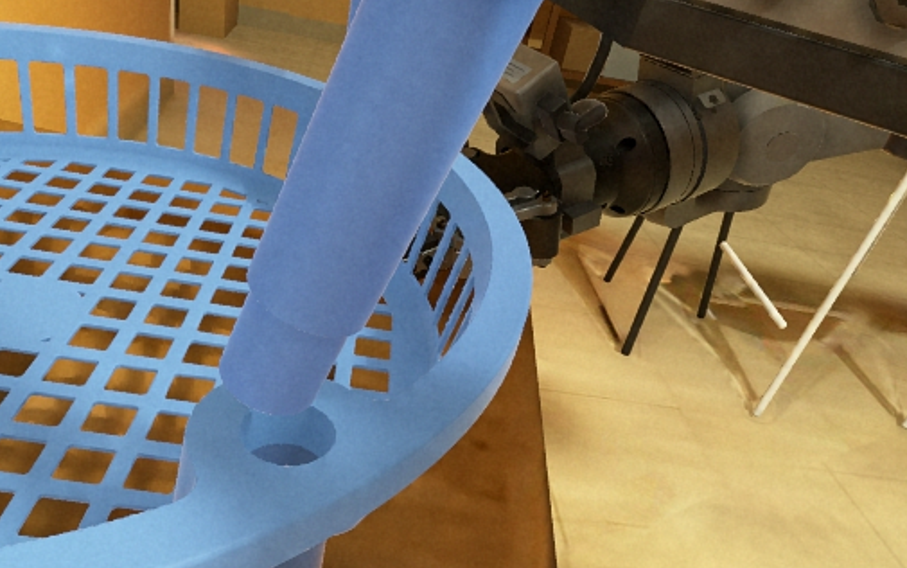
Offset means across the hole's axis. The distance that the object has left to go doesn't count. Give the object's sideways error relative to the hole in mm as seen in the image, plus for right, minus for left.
-5 mm

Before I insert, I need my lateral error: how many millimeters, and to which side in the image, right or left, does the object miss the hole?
5 mm, left

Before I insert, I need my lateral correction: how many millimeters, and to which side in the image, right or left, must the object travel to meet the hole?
5 mm, right

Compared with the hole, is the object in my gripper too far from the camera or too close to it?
It's too close to the camera.

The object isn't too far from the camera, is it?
No, it isn't.

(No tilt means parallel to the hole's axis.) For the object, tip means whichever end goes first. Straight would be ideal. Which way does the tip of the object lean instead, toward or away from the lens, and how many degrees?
Away from the lens, 2°

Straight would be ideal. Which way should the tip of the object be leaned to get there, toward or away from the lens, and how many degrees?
Toward the lens, 2°

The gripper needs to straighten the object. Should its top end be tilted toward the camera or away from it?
away

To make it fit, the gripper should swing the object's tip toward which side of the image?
Right

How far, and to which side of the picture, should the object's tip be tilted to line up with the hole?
16° to the right

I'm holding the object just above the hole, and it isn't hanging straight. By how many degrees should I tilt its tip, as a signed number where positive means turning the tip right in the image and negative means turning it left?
16°
